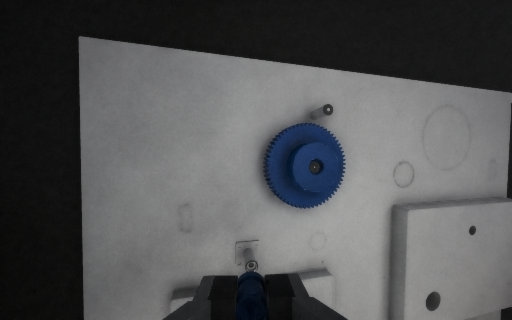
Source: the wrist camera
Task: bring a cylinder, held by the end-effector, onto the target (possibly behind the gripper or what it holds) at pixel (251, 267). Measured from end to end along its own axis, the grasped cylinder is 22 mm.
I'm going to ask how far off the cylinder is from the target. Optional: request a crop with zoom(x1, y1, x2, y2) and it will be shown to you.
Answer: zoom(190, 190, 320, 320)
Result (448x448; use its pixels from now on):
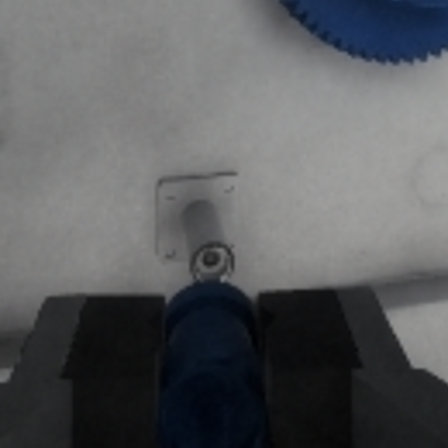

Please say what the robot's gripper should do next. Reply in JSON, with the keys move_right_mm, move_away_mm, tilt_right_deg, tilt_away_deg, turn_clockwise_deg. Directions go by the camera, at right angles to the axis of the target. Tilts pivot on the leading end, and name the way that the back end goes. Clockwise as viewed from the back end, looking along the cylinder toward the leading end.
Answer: {"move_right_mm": 3.3, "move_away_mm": 10.3, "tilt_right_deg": 8, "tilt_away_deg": 8, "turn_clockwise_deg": 0}

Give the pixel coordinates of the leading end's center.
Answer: [209, 331]

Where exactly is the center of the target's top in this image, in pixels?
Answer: [213, 265]

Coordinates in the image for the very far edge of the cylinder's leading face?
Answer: [222, 384]

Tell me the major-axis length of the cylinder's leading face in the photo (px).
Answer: 109

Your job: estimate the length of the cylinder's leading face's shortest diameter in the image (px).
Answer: 103

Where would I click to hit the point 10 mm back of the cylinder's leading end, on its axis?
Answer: [209, 386]

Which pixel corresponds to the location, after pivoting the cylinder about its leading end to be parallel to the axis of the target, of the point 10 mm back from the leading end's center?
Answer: [224, 392]

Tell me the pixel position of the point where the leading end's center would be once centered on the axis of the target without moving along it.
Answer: [249, 388]

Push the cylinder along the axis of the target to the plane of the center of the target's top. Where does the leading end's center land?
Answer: [182, 221]
